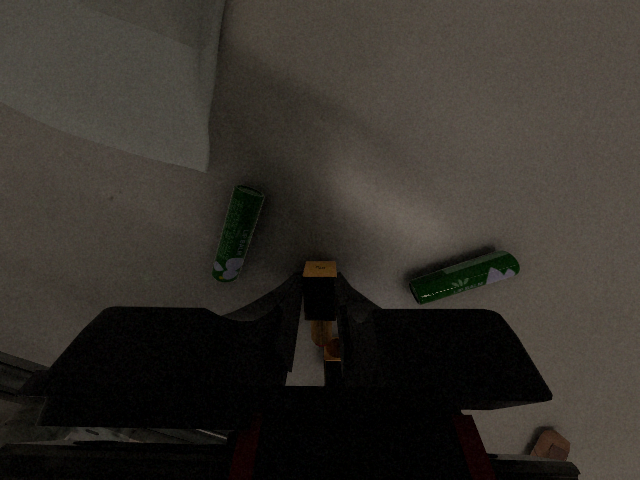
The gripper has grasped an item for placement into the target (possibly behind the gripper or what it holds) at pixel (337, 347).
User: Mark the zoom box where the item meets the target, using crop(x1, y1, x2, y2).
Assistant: crop(270, 260, 400, 390)
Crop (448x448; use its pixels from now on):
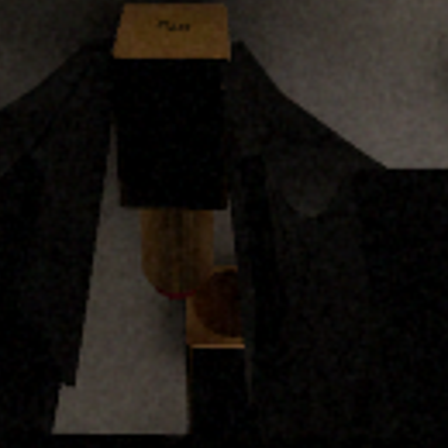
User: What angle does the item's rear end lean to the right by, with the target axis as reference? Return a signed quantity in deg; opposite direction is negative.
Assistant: 0
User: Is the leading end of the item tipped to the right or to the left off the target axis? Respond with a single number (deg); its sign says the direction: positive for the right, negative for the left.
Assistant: 0
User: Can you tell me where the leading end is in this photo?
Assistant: [177, 278]
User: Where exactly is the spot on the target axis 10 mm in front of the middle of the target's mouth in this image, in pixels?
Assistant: [232, 270]
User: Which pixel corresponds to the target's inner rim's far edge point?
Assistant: [230, 269]
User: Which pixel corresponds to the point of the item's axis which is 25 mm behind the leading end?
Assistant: [176, 195]
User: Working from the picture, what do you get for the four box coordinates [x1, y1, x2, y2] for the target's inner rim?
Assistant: [193, 270, 271, 337]
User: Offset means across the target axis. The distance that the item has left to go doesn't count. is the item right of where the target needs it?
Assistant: no
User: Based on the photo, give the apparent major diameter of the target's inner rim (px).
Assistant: 79
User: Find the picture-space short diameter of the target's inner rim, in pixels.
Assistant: 67
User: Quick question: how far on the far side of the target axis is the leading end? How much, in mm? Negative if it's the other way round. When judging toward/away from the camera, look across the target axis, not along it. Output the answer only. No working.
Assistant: -2
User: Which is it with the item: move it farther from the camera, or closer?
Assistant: Move it farther from the camera, 2 mm.
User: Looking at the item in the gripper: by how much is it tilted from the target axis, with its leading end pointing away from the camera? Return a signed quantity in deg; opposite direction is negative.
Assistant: 1
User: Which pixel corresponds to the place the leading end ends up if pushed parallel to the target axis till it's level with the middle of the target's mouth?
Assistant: [178, 309]
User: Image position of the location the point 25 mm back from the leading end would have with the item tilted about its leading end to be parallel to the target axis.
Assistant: [175, 194]
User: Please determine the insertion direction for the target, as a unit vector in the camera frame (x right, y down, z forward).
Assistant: [0.02, 0.94, 0.34]
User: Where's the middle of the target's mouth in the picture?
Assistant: [232, 301]
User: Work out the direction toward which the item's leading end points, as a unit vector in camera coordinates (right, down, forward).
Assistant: [0.02, 0.94, 0.35]
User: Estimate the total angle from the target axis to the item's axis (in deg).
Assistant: 1
